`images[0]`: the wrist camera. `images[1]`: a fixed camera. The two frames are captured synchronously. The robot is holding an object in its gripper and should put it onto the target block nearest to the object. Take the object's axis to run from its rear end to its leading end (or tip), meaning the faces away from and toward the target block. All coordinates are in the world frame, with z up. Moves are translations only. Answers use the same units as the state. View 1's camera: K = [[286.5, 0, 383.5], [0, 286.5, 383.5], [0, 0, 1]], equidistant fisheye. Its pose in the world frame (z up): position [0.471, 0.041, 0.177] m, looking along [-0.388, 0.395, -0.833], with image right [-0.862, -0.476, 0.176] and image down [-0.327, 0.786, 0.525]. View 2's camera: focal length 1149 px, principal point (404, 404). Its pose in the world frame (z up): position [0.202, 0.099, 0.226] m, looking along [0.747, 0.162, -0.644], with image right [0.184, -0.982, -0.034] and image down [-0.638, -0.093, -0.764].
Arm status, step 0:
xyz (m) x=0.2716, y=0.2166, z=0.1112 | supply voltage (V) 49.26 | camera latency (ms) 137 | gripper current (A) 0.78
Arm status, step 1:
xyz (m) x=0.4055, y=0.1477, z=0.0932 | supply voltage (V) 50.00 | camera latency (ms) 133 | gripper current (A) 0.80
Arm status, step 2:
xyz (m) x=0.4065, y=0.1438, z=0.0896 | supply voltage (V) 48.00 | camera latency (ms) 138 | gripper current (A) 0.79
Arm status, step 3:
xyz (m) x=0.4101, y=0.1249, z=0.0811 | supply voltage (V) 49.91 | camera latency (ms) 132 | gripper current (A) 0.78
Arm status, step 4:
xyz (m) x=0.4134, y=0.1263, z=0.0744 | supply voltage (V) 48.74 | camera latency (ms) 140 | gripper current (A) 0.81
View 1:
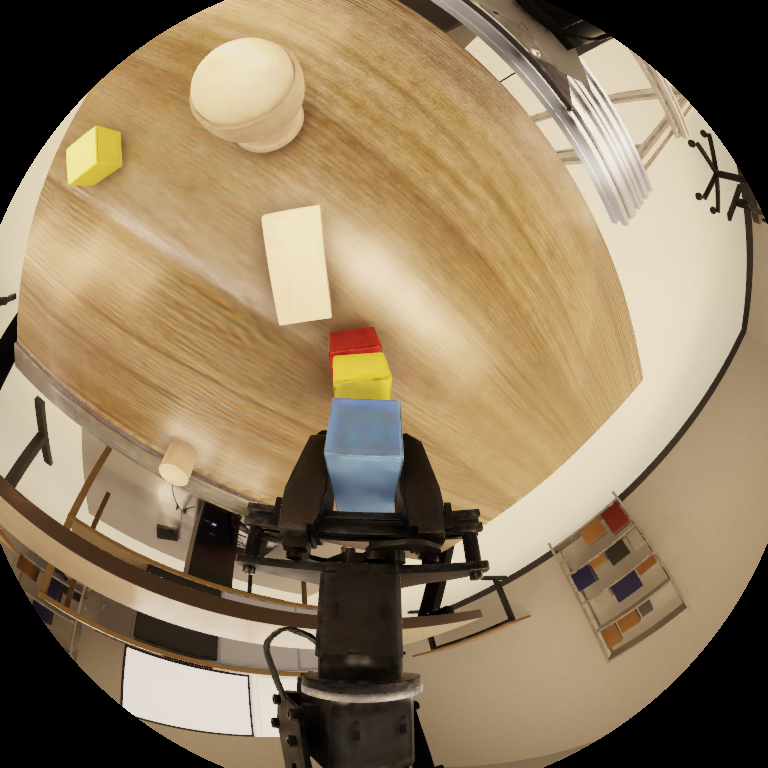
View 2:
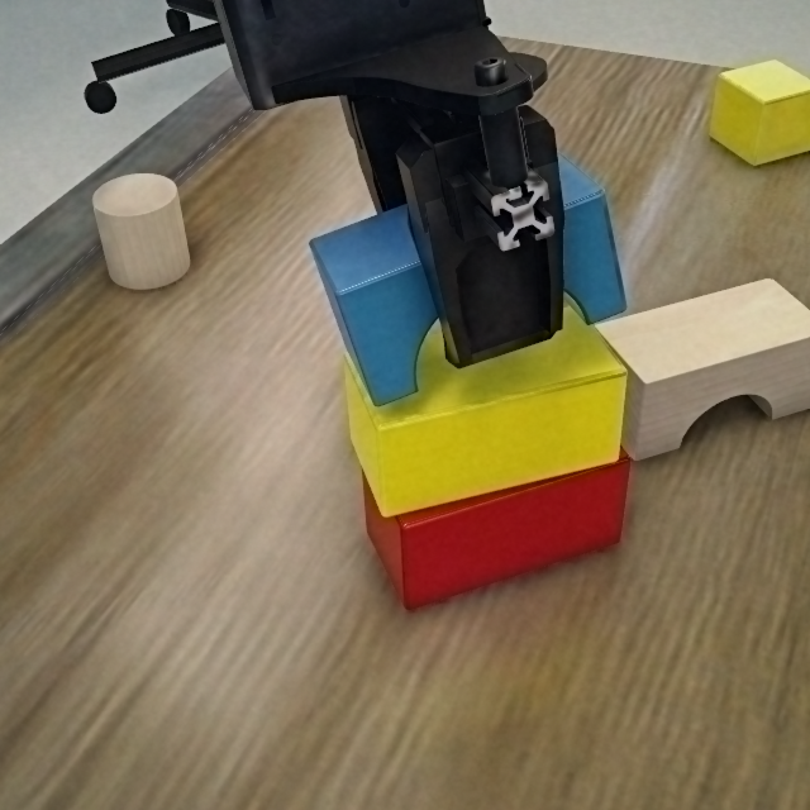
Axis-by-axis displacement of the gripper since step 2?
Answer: x=0.0069, y=-0.0175, z=-0.0152
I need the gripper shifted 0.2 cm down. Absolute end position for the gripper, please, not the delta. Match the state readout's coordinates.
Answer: x=0.4134, y=0.1263, z=0.0724
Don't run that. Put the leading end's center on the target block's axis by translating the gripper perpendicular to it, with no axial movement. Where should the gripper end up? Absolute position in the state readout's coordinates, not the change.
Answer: x=0.4136, y=0.1262, z=0.0744
